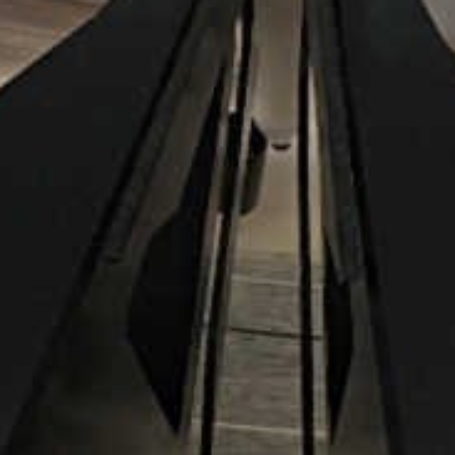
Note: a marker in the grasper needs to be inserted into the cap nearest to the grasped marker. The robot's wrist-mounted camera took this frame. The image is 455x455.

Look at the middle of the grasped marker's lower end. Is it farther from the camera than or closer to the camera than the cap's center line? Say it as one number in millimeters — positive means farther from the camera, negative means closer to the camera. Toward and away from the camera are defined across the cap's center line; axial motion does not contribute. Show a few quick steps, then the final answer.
Bottom at (281, 147), cap at (237, 135)
Gap along the axis ≈ 2.6 mm
Pushed straight in, it lands at (279, 154)
Its miss has a component of 14.8 px closer to the camera
Scale that way ≈ 4.73 px/mm
Offset = 14.8 / 4.73 = 3.1 mm
=> -3.1
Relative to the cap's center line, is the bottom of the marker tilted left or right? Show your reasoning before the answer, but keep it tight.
Bottom at (281, 147)
30 mm back along its center line: (279, 68)
If it were straight, that would be at (296, 40)
The difference has a component of 14.5 px left
At about 7.01 px/mm, that's 14.5 / 7.01 = 2.1 mm
Its upper end leans asin(2.1 / 30) = 4° that way, so its bottom points right
=> right
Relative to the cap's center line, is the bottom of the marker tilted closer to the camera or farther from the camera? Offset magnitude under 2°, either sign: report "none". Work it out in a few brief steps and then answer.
Bottom at (281, 147)
30 mm back along its center line: (279, 68)
If it were straight, that would be at (296, 40)
The difference has a component of 27.7 px closer to the camera
At about 5.35 px/mm, that's 27.7 / 5.35 = 5.2 mm
Its upper end leans asin(5.2 / 30) = 10° that way, so its bottom points farther from the camera
=> farther
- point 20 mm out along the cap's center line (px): (243, 68)
